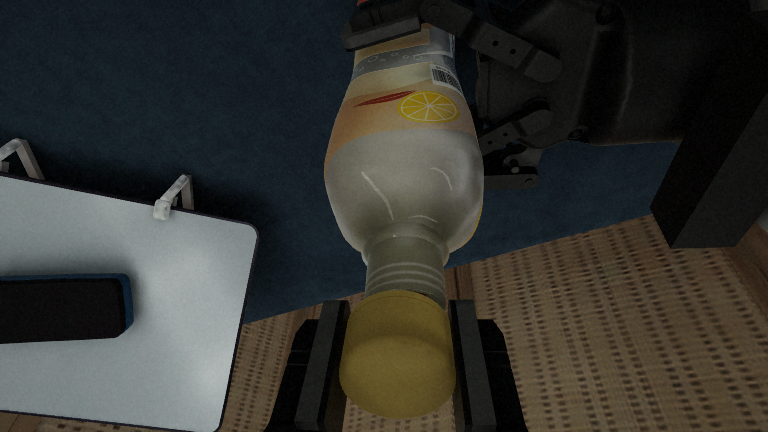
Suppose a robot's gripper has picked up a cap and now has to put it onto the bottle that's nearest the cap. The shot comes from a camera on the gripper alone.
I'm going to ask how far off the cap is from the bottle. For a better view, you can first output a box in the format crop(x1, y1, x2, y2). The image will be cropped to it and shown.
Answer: crop(300, 232, 500, 432)
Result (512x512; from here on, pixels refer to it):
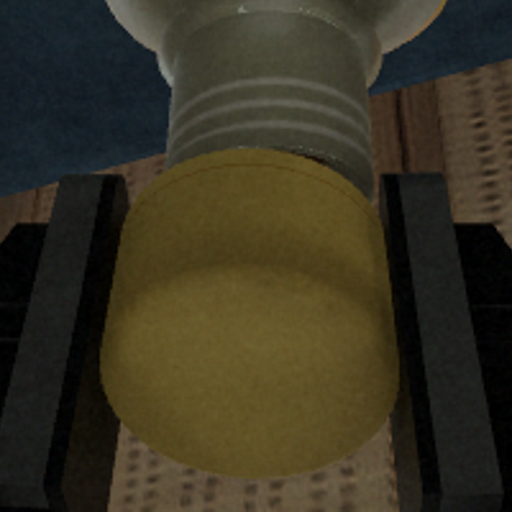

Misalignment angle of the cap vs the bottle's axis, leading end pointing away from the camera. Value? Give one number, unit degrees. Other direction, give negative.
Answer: 19

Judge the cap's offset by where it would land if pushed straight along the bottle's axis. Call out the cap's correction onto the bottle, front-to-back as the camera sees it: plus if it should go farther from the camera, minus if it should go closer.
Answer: +1.8 mm

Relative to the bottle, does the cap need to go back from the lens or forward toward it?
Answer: Back from the lens, 1.8 mm.

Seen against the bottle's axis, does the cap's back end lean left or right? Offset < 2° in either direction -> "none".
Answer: none
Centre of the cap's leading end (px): [253, 252]
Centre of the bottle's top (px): [269, 200]
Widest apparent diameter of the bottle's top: 212 px
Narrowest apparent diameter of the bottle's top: 107 px
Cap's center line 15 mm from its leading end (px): [249, 357]
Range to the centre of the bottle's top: 12.8 cm
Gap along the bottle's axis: 7.8 mm
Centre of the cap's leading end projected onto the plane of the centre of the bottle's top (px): [254, 192]
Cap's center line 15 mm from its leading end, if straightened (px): [250, 384]
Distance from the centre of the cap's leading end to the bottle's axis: 2.6 mm
